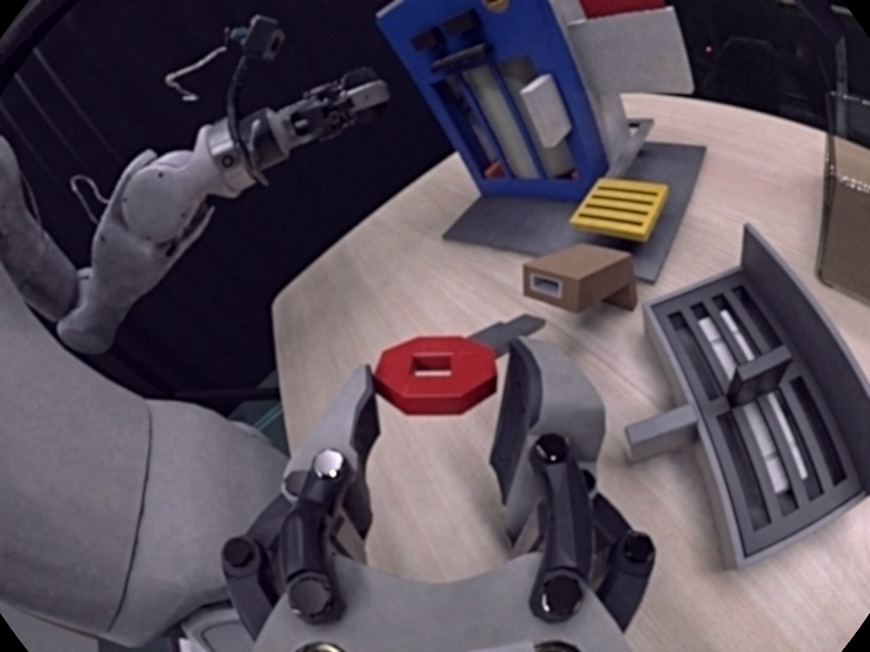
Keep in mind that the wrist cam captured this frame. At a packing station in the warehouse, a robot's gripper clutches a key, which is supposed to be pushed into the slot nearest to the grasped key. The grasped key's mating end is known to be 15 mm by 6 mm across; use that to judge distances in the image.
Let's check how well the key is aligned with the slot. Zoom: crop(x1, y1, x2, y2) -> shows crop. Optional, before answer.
crop(440, 250, 600, 410)
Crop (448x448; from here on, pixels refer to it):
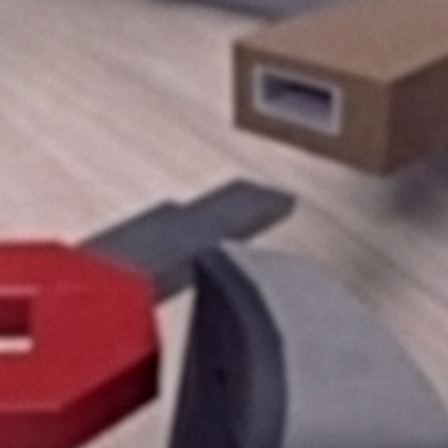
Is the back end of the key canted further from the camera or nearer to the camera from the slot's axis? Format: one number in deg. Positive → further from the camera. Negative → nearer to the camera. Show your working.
If it were straight, the key would be seen about 46° from end-on
It's seen about 38° from end-on
Its back end leans 46 - 38 = 8° nearer to the camera, so its leading end points further from the camera
Answer: -8
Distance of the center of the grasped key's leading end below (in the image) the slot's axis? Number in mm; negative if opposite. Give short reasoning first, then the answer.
Leading end at (273,191), slot at (295,99)
Gap along the axis ≈ 8.3 mm
Pushed straight in, it lands at (303,176)
Its miss has a component of 72.4 px toward the bottom of the picture
Scale that way ≈ 5.79 px/mm
Offset = 72.4 / 5.79 = 12.5 mm
Answer: 12.5
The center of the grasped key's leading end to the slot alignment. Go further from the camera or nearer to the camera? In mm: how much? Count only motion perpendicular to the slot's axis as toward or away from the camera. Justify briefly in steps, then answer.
Leading end at (273,191), slot at (295,99)
Gap along the axis ≈ 8.3 mm
Pushed straight in, it lands at (303,176)
Its miss has a component of 26.1 px further from the camera
Scale that way ≈ 4.16 px/mm
Offset = 26.1 / 4.16 = 6.3 mm
Answer: 6.3 mm nearer
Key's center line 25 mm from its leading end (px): (184,239)
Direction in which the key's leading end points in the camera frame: [0.74, -0.30, 0.59]
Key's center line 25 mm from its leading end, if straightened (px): (170,244)
